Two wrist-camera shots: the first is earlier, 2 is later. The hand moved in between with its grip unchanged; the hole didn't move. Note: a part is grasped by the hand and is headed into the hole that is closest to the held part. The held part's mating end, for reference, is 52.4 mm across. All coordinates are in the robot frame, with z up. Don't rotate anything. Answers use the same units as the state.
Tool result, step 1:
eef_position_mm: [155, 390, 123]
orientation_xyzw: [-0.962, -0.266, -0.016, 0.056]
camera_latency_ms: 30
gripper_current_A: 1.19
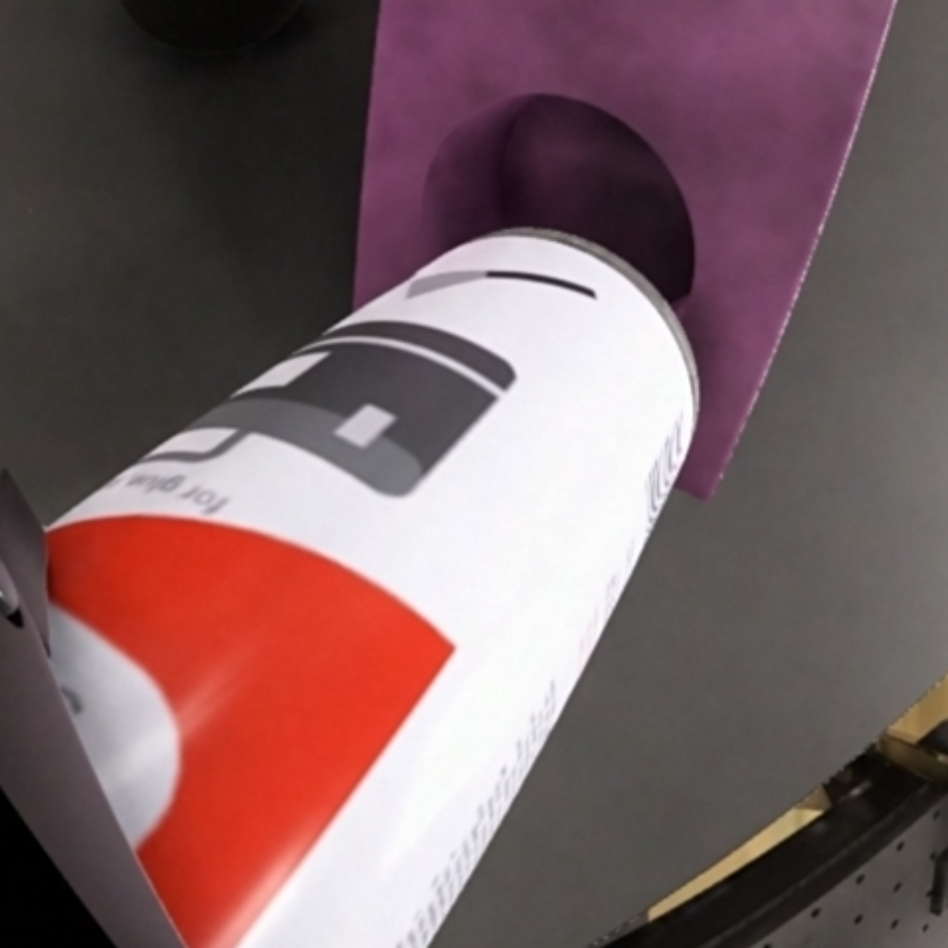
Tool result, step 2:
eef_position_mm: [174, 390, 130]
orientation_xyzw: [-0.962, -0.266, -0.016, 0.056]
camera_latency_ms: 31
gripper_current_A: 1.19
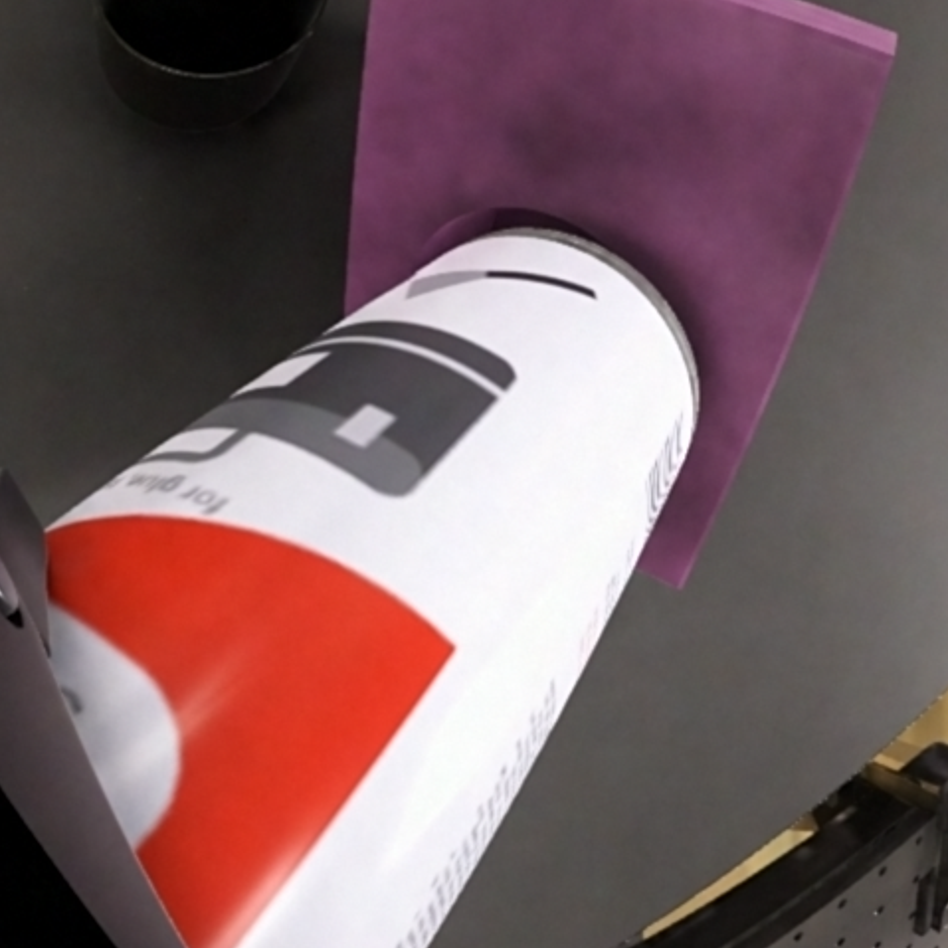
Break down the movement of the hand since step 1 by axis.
[19, 0, 7]
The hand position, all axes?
[174, 390, 130]
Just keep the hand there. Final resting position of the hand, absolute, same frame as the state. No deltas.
[174, 390, 130]
